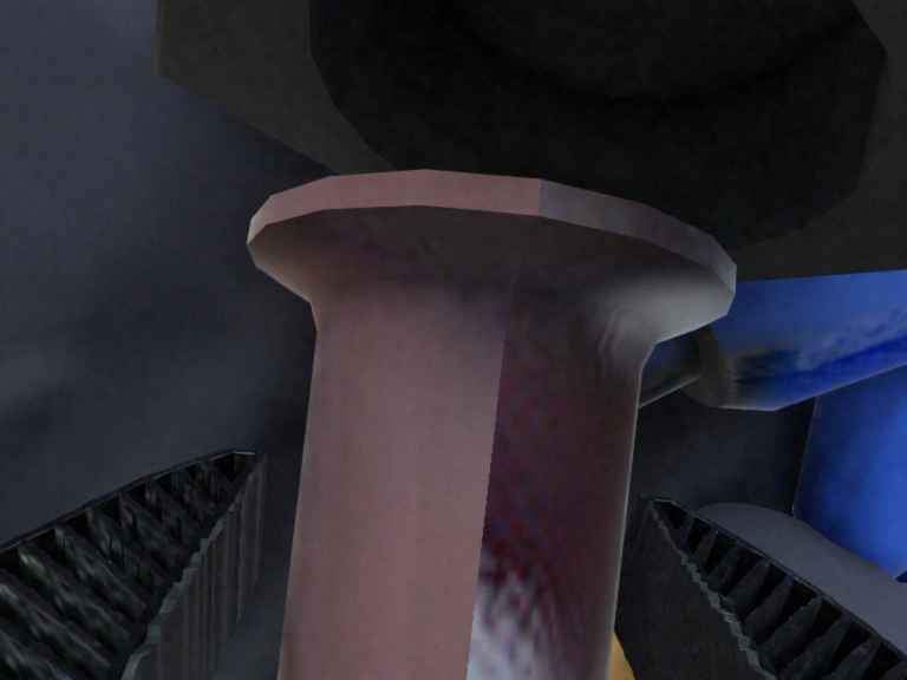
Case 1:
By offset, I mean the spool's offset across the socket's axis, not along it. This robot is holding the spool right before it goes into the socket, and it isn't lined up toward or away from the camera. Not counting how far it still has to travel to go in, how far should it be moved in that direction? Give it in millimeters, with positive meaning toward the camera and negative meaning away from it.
+16.3 mm

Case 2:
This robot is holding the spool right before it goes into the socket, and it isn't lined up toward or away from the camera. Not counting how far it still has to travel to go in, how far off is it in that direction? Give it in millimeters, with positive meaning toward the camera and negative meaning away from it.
-16.3 mm

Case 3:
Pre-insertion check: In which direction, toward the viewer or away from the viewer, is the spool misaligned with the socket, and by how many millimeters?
Away from the viewer, 16.3 mm

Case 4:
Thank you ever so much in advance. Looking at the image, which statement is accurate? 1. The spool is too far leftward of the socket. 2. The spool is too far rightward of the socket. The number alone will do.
1

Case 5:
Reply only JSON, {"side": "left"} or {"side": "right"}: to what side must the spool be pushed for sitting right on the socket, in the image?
{"side": "right"}

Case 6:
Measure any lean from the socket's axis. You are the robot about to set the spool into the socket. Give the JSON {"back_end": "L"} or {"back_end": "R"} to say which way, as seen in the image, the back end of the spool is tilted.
{"back_end": "R"}

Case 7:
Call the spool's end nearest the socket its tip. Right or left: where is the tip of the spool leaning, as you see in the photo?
left
